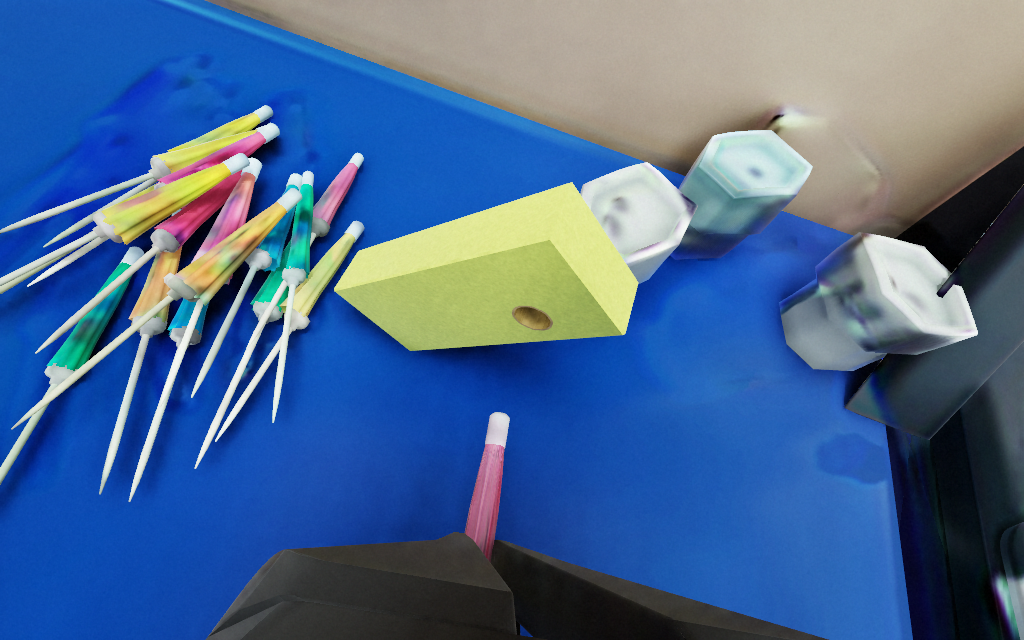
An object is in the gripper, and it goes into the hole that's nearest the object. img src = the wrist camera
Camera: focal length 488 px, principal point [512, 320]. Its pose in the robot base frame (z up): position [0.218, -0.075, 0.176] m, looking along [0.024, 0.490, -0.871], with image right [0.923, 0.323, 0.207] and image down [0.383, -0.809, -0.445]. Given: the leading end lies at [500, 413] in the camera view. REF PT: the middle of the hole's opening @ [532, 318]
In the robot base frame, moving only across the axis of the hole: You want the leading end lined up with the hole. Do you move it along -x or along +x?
-x
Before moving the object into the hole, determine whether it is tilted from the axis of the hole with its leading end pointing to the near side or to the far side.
near side
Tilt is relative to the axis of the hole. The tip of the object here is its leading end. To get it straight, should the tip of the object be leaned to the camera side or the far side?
Lean it 2° to the far side.
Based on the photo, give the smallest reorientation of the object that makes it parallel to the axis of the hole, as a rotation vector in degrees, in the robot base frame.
[-1, 0, -10]
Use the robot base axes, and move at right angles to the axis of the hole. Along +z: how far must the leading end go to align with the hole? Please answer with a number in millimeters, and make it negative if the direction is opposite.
0
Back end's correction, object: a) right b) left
b
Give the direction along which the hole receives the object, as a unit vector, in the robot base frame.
[0.00, 1.00, 0.00]
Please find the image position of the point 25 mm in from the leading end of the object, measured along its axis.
[482, 519]
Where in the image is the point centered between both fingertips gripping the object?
[472, 566]
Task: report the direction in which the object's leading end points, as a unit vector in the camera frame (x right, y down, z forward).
[0.16, -0.87, 0.46]
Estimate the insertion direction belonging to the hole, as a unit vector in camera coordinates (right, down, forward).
[0.32, -0.81, 0.49]
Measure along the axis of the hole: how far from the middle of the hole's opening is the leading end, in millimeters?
29 mm
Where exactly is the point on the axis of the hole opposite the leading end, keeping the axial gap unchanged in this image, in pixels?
[496, 412]
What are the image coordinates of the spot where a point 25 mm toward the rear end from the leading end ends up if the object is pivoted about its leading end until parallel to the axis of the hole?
[463, 514]
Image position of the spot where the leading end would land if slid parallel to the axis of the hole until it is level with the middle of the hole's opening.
[535, 319]
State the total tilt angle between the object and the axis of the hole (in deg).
10°
